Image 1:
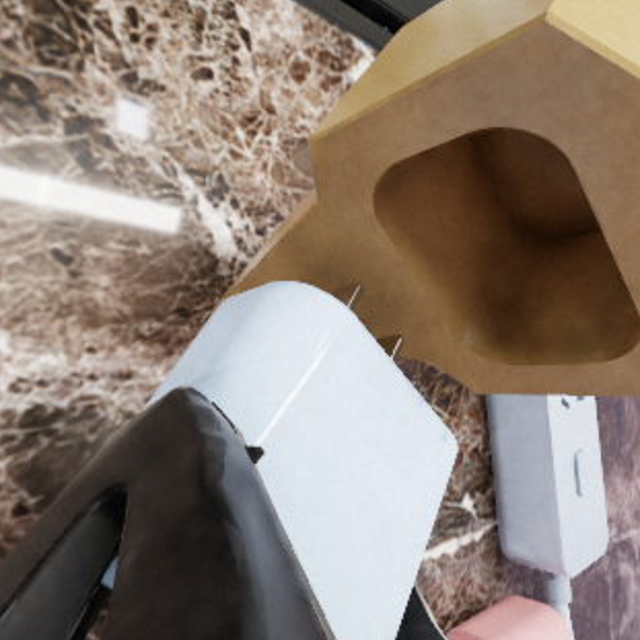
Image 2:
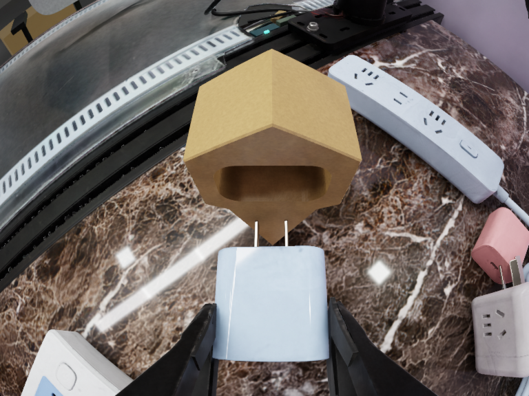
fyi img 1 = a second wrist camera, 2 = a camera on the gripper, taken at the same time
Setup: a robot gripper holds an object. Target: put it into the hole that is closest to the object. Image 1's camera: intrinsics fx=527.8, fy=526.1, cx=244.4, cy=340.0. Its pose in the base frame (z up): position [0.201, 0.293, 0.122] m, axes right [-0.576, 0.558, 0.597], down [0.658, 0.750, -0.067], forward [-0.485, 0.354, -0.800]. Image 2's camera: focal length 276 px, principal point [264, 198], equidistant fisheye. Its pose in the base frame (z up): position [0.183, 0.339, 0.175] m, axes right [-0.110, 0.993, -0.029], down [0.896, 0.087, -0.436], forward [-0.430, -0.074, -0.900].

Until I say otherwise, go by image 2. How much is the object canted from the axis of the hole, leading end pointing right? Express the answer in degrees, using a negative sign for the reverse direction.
-0.3
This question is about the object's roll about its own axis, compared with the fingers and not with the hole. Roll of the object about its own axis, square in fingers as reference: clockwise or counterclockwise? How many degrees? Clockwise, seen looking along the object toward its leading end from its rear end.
Counterclockwise, 3.5°
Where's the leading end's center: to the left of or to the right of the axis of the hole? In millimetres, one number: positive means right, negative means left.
-0.4
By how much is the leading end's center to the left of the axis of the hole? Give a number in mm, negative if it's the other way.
0.4
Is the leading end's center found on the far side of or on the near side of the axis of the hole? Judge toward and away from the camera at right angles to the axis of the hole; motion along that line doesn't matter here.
Far side
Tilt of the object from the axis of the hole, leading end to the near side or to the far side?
Far side
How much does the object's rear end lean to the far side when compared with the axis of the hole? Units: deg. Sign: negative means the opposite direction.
-3.7
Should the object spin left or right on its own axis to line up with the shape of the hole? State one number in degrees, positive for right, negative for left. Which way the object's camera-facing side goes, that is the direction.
2.8
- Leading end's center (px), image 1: [370, 313]
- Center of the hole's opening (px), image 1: [500, 268]
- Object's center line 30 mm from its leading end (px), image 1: [296, 457]
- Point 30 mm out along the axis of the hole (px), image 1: [426, 429]
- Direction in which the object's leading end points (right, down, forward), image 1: [0.48, -0.72, 0.50]
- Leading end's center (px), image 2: [271, 222]
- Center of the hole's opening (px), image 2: [272, 185]
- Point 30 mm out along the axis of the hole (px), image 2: [272, 263]
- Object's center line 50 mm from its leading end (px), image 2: [271, 339]
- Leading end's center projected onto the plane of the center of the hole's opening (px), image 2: [271, 207]
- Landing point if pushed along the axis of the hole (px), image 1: [386, 286]
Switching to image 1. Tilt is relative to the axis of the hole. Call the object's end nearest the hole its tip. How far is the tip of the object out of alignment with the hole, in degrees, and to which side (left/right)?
2.8 degrees, left
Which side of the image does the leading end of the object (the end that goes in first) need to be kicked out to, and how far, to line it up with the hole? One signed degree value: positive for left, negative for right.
-2.8°
